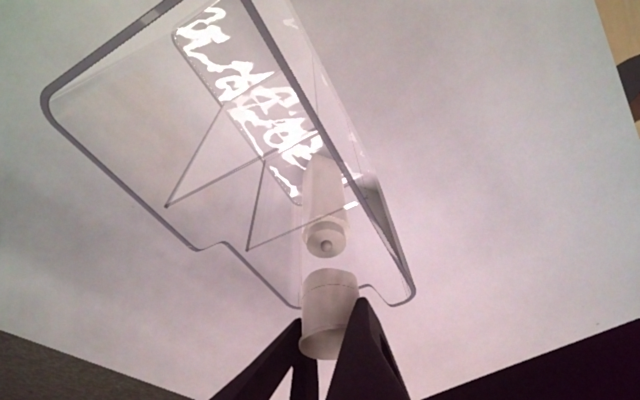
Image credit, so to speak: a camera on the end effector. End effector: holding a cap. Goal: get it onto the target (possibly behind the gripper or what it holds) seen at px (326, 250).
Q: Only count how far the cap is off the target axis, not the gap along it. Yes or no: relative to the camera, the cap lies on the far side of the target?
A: Yes
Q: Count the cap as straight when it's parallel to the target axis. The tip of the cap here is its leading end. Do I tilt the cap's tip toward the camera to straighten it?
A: No.
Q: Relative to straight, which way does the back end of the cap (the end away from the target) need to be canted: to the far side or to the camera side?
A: Camera side
